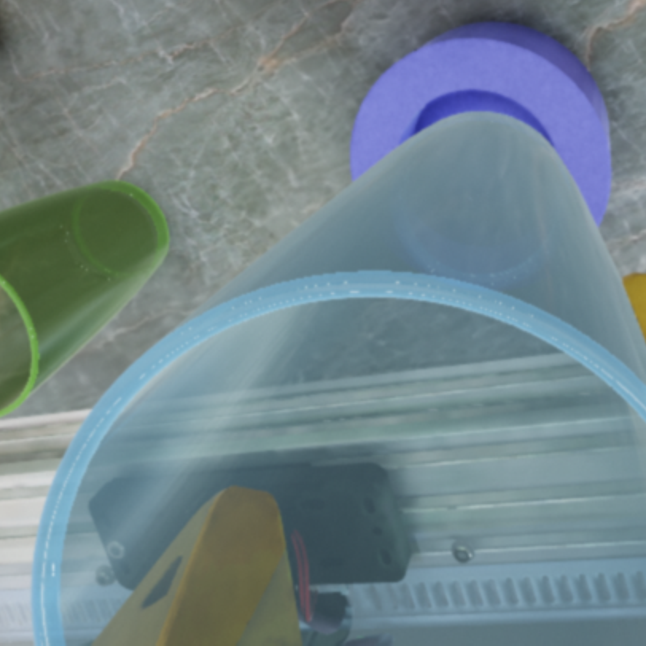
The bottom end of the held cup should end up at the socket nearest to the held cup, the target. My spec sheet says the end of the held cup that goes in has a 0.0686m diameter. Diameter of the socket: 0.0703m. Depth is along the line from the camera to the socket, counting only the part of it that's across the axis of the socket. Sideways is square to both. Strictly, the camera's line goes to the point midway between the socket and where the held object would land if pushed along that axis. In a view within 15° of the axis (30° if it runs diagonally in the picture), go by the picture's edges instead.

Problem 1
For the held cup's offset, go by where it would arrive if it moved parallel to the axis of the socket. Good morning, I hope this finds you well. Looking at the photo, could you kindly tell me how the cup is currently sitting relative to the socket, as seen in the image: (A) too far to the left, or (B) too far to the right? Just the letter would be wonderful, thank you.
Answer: B
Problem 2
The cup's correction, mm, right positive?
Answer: -6.7 mm
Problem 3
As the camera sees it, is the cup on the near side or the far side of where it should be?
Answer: the near side
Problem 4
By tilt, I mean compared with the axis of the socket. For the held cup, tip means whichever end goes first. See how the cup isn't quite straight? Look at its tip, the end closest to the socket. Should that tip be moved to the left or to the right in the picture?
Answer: Right
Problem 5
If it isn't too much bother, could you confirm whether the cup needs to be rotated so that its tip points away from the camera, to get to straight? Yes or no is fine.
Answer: No
